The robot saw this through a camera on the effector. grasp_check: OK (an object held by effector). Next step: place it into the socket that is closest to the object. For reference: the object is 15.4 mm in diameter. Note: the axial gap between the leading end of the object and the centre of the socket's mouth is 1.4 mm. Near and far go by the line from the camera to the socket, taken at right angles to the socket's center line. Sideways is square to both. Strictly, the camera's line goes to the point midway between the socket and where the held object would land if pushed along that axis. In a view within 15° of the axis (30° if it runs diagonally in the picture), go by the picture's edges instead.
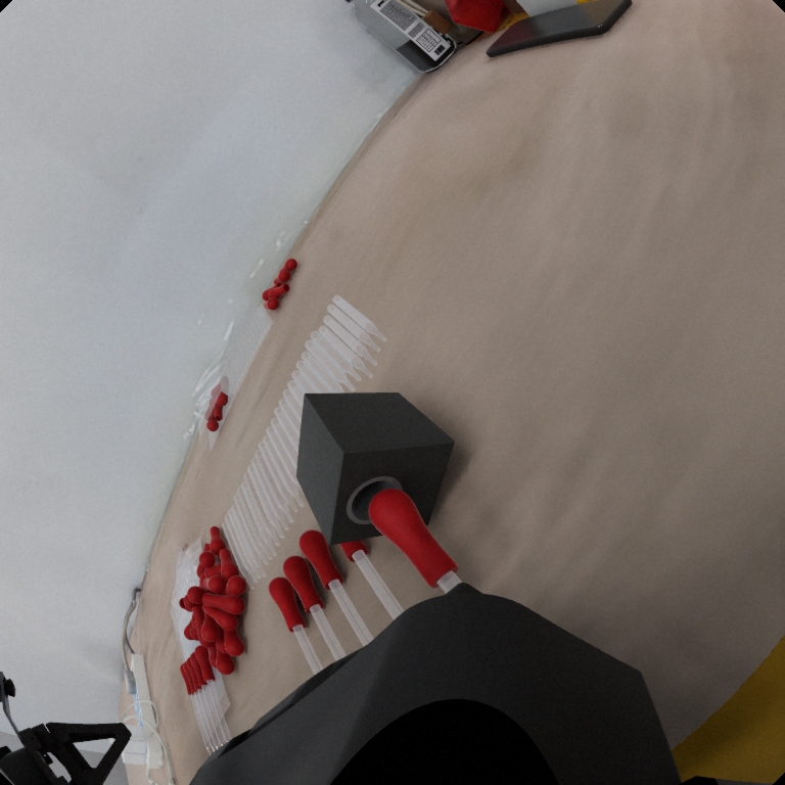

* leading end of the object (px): [379, 495]
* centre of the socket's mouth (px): [375, 501]
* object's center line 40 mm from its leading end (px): [450, 583]
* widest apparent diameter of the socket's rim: 51 px
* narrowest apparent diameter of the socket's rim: 34 px
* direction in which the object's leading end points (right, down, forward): [-0.54, -0.52, 0.66]
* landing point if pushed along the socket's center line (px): [377, 492]
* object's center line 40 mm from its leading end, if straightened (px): [442, 578]
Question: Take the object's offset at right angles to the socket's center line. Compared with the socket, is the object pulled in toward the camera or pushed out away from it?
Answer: Pulled in
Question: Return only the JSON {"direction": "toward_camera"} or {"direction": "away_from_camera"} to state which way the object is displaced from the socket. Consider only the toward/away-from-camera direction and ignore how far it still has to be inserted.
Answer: {"direction": "toward_camera"}
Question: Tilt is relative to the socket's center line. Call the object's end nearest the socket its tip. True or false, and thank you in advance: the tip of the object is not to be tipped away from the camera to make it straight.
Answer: False
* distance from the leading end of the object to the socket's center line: 3.8 mm
